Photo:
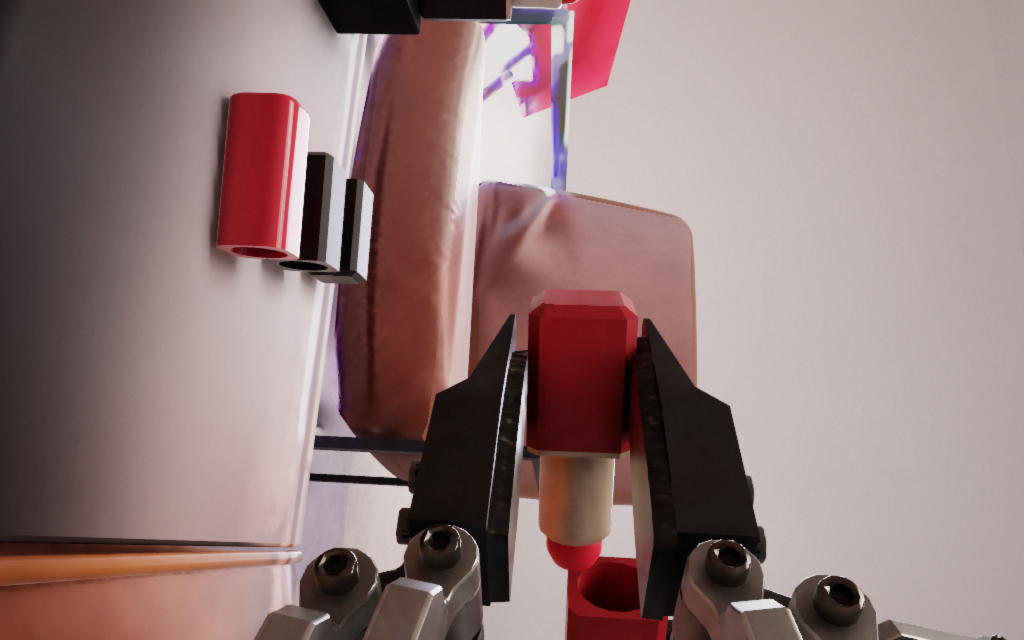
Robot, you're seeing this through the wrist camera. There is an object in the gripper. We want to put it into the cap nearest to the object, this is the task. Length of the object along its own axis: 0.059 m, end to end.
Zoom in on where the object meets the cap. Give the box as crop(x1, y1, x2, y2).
crop(400, 370, 670, 640)
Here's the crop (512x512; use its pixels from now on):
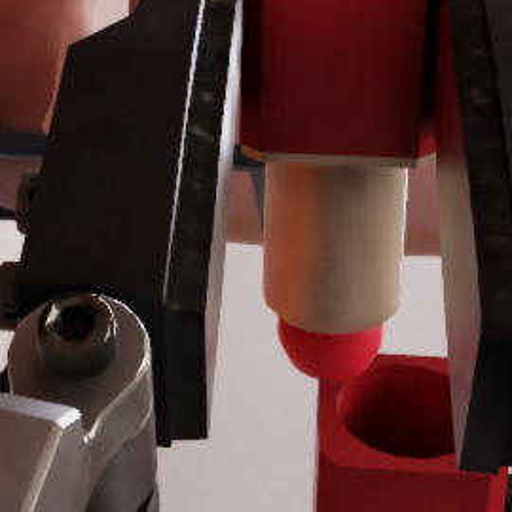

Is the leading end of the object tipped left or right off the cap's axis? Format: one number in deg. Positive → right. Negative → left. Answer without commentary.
1

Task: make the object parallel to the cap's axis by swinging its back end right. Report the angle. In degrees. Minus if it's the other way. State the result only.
1

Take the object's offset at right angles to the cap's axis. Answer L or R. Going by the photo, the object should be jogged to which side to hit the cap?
R

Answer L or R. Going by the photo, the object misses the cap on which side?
L

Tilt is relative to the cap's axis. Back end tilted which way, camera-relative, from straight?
Away from the camera.

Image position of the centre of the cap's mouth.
[409, 409]

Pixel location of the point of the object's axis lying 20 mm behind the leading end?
[334, 208]

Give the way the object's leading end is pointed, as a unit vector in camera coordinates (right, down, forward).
[-0.01, 0.97, 0.23]

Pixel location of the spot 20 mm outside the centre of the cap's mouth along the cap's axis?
[420, 256]

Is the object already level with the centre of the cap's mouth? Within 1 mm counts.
no

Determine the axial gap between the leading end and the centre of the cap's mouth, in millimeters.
4.3

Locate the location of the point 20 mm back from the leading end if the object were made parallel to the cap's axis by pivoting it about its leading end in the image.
[336, 216]

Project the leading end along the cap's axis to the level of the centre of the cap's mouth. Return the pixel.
[327, 402]
